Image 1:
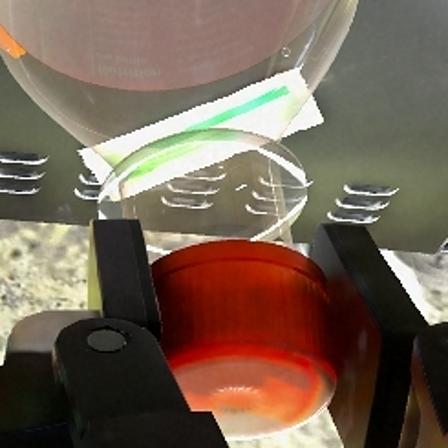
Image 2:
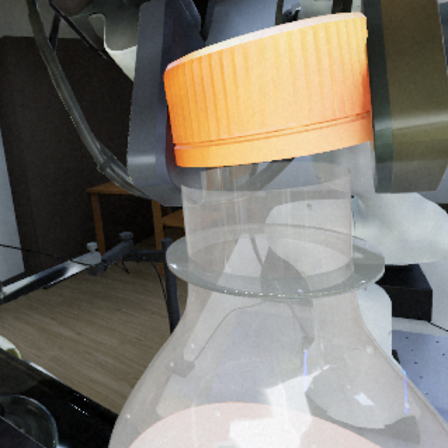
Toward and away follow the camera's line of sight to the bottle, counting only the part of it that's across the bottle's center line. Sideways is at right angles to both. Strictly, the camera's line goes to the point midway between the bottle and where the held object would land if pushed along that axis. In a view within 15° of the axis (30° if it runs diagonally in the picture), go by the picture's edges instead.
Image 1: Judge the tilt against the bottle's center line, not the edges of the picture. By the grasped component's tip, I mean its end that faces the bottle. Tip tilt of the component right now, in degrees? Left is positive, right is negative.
-4°
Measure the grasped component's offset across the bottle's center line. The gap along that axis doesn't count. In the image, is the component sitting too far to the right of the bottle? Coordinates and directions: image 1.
Yes
